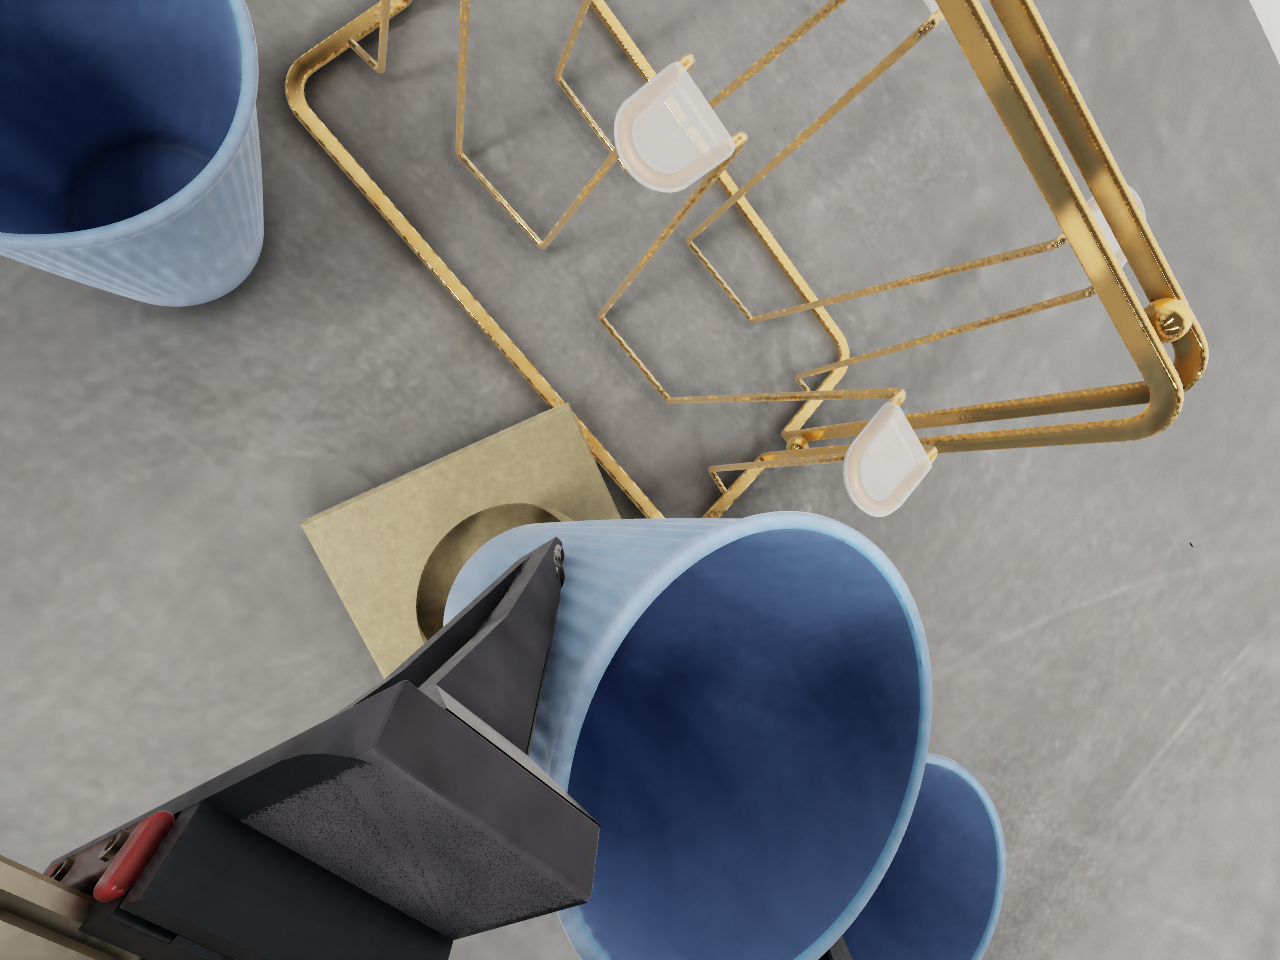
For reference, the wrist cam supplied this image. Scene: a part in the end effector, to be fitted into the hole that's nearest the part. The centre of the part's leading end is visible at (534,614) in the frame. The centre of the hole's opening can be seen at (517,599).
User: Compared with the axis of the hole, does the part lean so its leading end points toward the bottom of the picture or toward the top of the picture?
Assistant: up
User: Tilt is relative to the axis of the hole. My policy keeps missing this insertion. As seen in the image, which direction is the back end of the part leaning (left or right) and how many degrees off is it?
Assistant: Right, 10 degrees
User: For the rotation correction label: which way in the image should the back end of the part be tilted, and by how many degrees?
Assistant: Left, 10°
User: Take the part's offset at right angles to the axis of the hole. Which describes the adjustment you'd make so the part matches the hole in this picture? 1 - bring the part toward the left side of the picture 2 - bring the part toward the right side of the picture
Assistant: 1
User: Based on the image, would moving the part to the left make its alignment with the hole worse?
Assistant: No
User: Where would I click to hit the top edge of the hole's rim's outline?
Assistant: (517,503)
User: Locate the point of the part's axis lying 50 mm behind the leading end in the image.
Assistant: (614,662)
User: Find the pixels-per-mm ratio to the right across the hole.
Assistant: 3.0
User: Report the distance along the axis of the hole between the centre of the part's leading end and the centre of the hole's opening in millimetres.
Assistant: Unclear from nearly end-on: probably 12 to 36 mm. A look from the side would help.
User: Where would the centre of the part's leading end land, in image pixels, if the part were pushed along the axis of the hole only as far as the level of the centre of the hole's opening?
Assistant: (521,602)
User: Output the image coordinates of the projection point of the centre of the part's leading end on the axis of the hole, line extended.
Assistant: (530,611)
